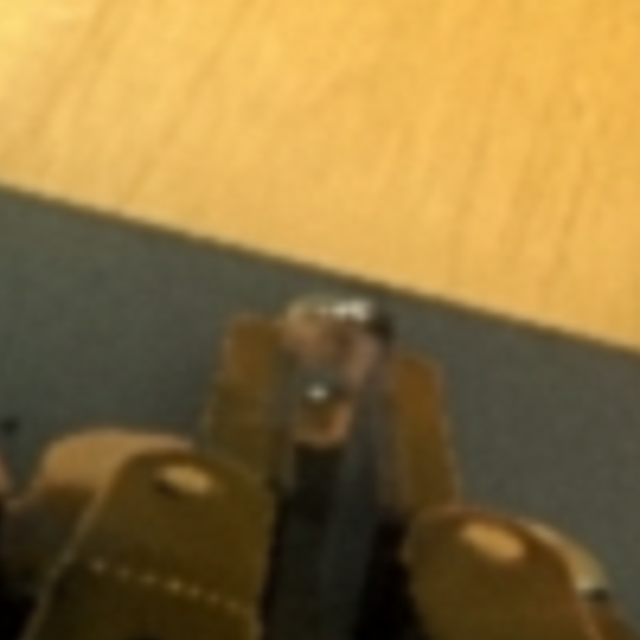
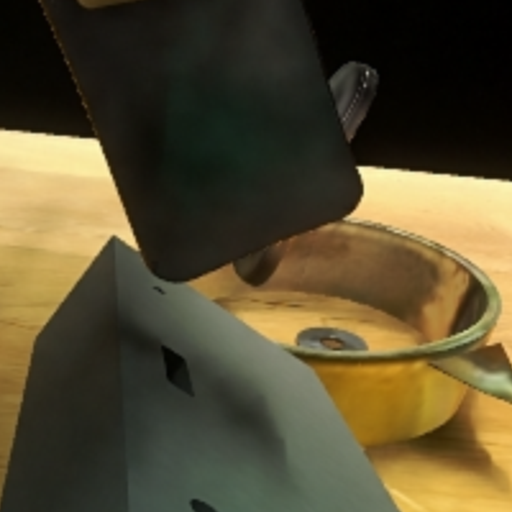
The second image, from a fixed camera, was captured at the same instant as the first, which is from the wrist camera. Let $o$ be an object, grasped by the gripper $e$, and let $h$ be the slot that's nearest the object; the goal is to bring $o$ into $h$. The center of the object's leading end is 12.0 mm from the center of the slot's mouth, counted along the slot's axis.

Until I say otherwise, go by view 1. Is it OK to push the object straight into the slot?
Not yet. Tilt the object's rear end 7° to the far side, pivoting on its leading end. Twist it 6° clockwise, as seen from its rear end. Then push it straight in.
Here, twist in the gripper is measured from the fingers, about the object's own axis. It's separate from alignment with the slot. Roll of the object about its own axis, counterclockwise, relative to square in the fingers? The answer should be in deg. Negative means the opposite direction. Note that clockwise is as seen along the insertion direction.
3
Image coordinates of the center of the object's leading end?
[302, 436]
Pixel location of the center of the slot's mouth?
[282, 498]
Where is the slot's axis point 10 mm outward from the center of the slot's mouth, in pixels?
[298, 445]
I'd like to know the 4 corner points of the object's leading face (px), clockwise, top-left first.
[262, 420], [344, 434], [343, 451], [260, 437]
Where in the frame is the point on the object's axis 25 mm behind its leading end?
[348, 310]
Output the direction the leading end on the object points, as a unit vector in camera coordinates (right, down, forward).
[-0.15, 0.68, 0.72]
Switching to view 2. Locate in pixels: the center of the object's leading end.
[242, 278]
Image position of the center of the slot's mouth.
[177, 369]
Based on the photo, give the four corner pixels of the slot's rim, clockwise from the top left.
[160, 342], [185, 358], [195, 398], [167, 381]
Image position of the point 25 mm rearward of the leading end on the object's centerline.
[360, 72]
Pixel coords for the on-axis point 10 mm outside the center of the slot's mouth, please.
[233, 294]
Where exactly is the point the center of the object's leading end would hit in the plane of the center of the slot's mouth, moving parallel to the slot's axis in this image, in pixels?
[175, 368]
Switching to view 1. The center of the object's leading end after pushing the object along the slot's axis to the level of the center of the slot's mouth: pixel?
[282, 500]
